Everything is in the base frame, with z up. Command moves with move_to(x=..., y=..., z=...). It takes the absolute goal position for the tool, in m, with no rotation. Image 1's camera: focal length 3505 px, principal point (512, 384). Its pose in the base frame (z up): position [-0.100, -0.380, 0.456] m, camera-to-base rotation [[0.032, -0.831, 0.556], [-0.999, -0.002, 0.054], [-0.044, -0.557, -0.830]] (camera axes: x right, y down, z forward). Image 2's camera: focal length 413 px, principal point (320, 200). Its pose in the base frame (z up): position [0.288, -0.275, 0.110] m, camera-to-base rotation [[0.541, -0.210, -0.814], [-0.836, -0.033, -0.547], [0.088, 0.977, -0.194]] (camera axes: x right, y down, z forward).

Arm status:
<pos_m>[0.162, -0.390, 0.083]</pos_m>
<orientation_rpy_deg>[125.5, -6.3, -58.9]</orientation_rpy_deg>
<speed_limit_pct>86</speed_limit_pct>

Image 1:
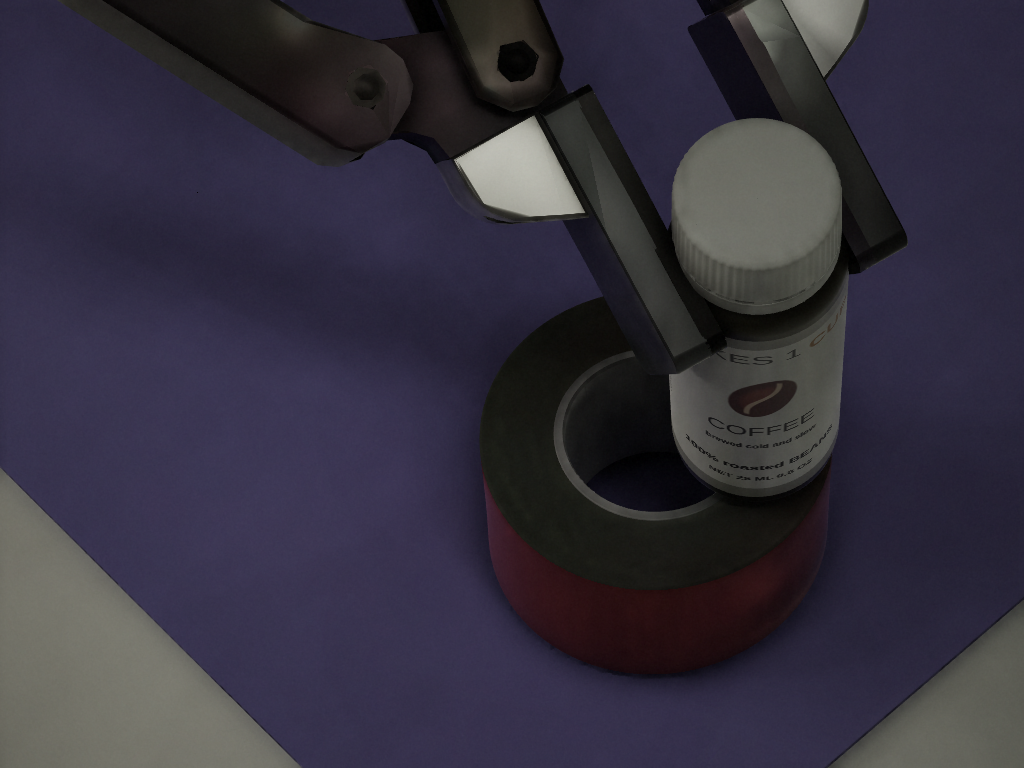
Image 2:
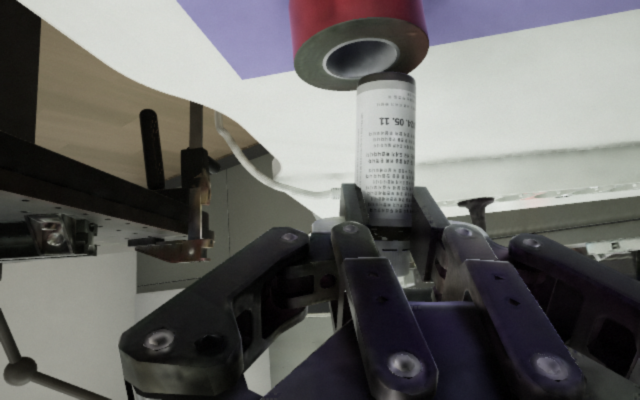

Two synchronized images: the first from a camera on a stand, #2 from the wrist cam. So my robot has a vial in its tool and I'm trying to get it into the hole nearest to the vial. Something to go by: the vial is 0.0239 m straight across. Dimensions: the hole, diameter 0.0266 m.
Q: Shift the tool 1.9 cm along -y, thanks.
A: move_to(x=0.162, y=-0.409, z=0.083)
